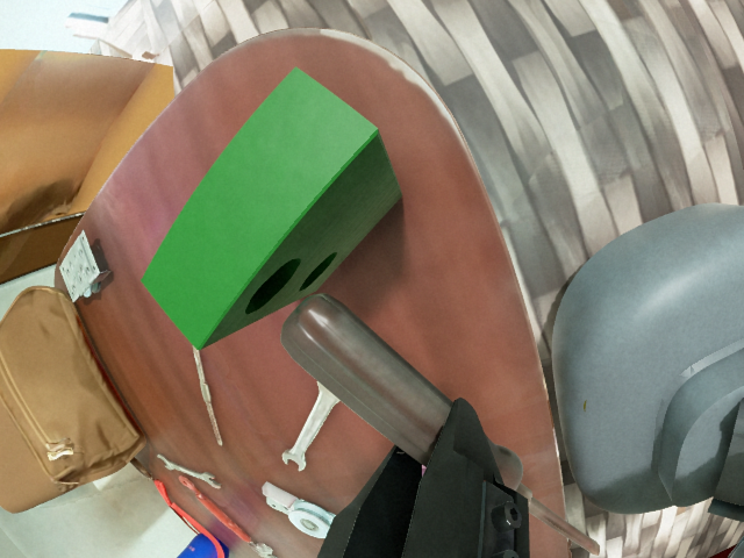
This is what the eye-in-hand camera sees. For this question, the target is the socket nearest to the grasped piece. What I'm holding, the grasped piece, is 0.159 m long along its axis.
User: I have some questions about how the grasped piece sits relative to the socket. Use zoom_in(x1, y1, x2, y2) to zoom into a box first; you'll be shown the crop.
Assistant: zoom_in(170, 170, 500, 500)
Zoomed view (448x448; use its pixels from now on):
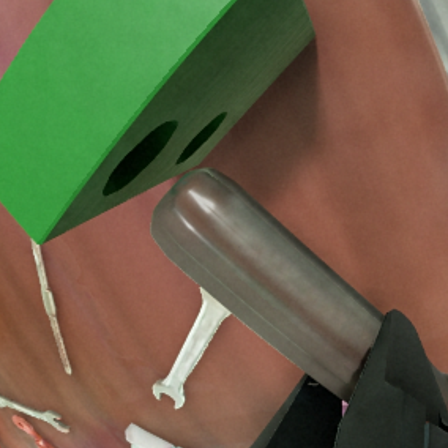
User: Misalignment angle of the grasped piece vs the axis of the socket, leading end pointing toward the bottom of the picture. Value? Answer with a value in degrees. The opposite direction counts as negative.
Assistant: 1
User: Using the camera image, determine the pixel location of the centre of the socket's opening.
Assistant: (140,158)
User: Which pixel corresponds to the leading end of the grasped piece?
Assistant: (171,191)
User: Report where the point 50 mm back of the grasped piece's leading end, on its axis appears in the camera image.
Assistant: (352,349)
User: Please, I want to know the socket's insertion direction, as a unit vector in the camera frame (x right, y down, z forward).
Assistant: [-0.73, -0.69, 0.02]
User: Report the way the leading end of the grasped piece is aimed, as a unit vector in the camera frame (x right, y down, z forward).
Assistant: [-0.74, -0.67, 0.03]
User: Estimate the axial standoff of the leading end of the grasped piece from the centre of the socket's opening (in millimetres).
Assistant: 9.4 mm
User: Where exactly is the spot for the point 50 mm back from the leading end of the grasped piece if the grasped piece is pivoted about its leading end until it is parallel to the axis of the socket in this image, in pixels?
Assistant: (348,351)
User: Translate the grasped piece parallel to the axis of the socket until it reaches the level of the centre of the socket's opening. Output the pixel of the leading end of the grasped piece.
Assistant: (139,159)
